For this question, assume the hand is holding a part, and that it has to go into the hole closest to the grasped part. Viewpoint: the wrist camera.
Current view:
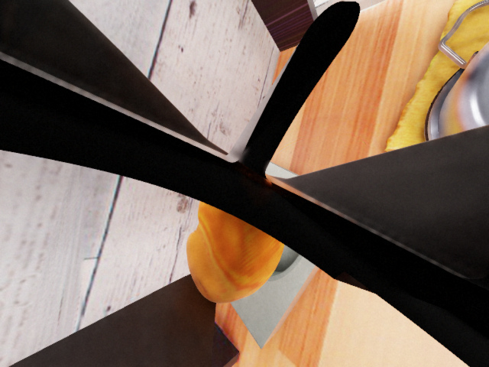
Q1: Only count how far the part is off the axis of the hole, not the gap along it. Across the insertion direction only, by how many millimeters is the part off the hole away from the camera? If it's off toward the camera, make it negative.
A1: -9.4 mm
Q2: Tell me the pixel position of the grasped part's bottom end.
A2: (242, 233)
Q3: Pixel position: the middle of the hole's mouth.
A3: (271, 231)
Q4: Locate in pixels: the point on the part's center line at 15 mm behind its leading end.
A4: (221, 236)
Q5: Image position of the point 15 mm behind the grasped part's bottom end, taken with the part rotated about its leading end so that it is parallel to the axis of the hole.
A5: (221, 235)
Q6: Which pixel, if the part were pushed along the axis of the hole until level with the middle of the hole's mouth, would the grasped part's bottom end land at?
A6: (282, 230)
